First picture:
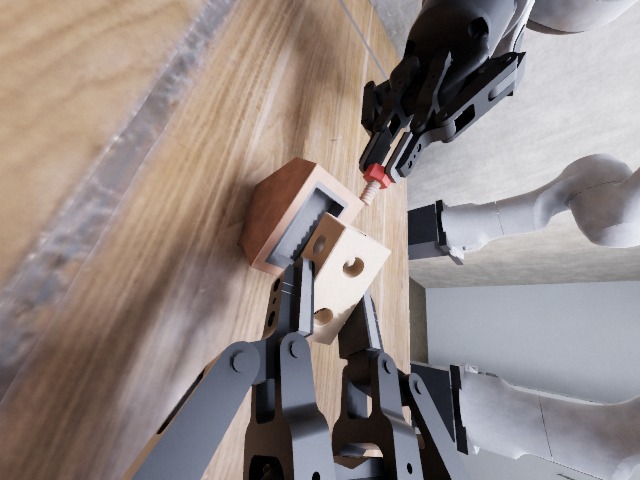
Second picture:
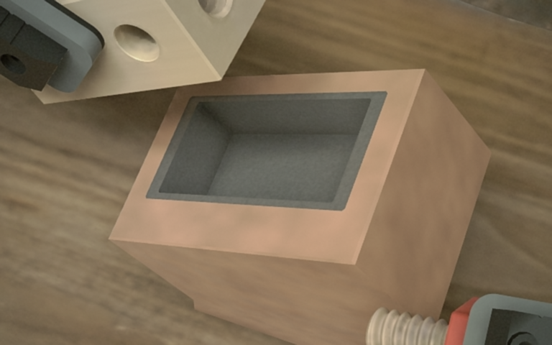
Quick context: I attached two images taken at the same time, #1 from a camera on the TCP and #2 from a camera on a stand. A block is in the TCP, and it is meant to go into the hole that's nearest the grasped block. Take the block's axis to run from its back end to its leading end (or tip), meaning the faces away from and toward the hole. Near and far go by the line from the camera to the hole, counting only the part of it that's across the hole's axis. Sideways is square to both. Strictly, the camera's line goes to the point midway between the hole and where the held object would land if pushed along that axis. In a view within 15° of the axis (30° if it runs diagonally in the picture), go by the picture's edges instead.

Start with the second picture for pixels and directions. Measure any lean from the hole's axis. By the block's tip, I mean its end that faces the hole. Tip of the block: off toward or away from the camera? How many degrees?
Toward, 6°
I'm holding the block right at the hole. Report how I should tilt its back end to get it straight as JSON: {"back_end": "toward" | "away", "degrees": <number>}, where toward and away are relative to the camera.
{"back_end": "toward", "degrees": 6}
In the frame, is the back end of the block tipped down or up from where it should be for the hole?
up
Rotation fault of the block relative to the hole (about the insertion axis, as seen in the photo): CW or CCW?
CCW
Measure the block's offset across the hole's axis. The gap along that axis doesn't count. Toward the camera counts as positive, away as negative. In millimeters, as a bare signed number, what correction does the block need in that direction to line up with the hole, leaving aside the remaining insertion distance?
9.6
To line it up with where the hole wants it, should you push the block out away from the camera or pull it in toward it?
Pull in
